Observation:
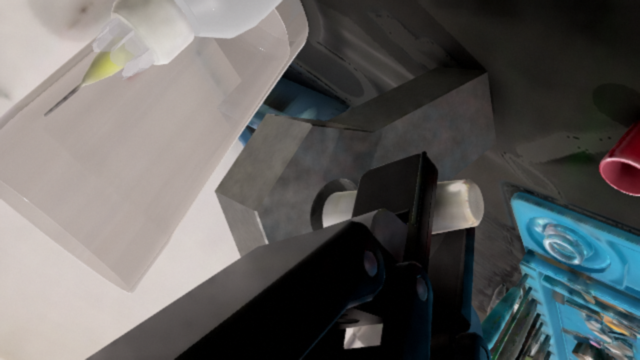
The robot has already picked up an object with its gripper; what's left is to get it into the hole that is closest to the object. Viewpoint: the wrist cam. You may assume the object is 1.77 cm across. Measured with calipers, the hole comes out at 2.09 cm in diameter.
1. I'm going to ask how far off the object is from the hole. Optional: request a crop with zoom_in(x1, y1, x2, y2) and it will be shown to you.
zoom_in(240, 60, 540, 360)
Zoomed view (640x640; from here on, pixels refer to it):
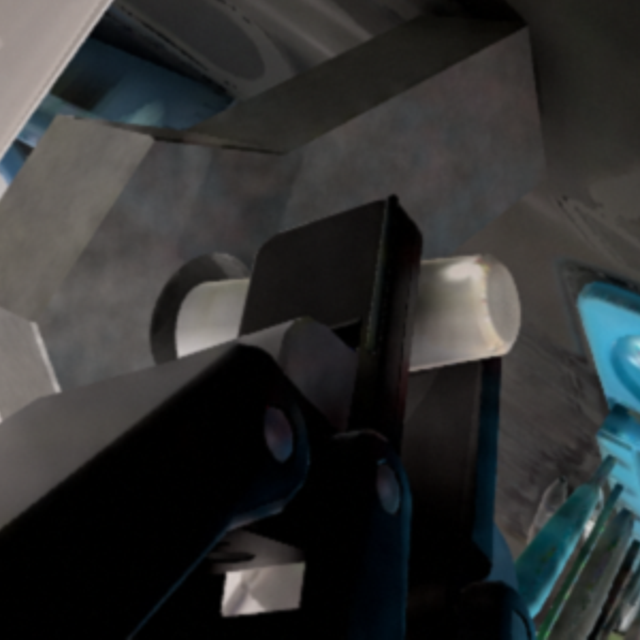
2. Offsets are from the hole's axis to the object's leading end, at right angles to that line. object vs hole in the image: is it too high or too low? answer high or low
low
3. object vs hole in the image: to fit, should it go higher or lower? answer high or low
high
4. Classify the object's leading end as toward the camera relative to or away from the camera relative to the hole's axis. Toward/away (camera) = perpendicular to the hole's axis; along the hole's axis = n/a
Toward
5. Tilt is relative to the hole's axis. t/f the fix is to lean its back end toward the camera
true
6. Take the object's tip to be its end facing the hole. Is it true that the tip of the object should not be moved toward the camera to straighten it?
Yes
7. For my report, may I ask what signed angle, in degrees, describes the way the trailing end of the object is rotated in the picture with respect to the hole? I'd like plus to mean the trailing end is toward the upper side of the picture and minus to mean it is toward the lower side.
+24°
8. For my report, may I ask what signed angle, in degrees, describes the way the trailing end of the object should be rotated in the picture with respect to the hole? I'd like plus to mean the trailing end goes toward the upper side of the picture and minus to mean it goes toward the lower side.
-24°
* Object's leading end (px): (212, 343)
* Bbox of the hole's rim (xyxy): [149, 253, 259, 389]
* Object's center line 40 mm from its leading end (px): (468, 308)
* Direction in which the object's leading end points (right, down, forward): [-0.77, 0.16, 0.62]
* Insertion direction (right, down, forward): [-0.60, -0.21, 0.77]
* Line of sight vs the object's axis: 53 degrees
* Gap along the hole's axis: 4.2 mm
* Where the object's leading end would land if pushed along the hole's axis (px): (194, 336)
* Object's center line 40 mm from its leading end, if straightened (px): (425, 435)
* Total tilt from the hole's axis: 25 degrees
